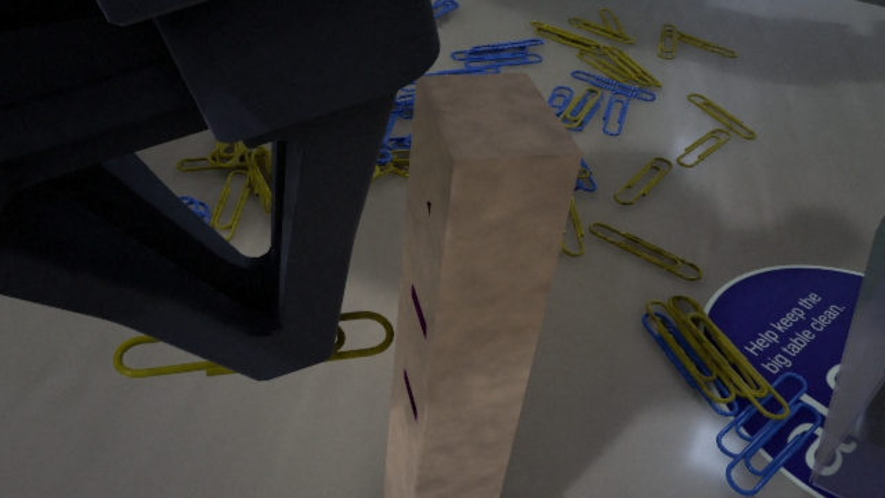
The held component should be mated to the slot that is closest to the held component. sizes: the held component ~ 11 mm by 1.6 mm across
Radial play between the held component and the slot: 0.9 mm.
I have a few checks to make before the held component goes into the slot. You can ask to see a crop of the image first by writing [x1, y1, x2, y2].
[290, 250, 430, 390]
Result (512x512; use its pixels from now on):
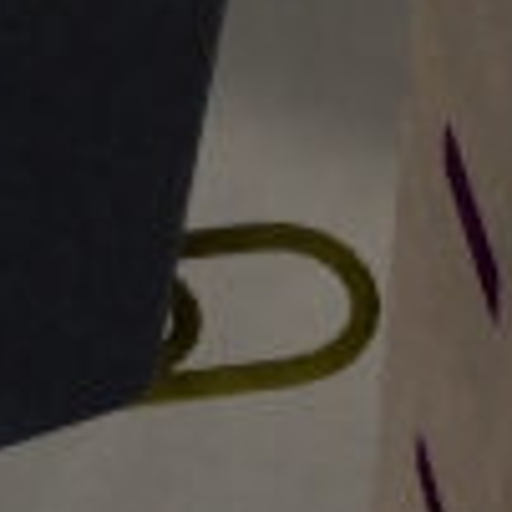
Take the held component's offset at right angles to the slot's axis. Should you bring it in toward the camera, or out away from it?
In toward the camera
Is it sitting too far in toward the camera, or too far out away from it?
Too far out away from it
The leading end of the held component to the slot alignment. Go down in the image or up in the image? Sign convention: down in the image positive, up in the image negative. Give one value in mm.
-3.2
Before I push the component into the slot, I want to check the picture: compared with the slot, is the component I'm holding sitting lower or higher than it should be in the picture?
lower
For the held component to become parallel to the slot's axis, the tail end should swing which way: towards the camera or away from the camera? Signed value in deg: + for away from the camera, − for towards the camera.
1
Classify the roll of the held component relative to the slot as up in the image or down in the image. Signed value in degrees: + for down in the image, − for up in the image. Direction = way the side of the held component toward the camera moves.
4
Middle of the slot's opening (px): (470,219)
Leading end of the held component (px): (377,291)
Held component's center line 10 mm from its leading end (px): (188,313)
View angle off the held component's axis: 79°
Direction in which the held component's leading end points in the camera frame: [0.96, -0.09, 0.26]
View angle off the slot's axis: 78°
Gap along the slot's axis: 4.9 mm
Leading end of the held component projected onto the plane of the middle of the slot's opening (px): (468,281)
